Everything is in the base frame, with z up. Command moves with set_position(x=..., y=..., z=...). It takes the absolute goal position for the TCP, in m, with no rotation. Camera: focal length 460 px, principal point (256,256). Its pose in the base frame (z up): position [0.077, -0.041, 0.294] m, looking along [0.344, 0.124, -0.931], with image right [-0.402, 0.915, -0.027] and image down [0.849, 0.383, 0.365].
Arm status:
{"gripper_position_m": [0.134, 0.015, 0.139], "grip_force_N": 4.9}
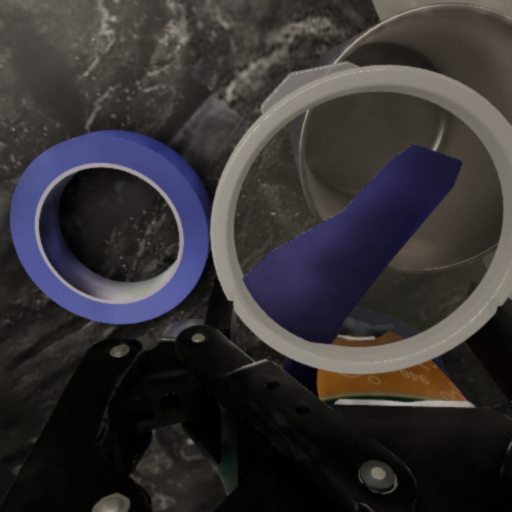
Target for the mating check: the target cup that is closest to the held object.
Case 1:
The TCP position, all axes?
[0.134, 0.015, 0.139]

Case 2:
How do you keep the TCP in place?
set_position(x=0.134, y=0.015, z=0.139)

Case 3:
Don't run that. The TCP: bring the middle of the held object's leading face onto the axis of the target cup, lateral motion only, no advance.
set_position(x=0.104, y=0.030, z=0.139)
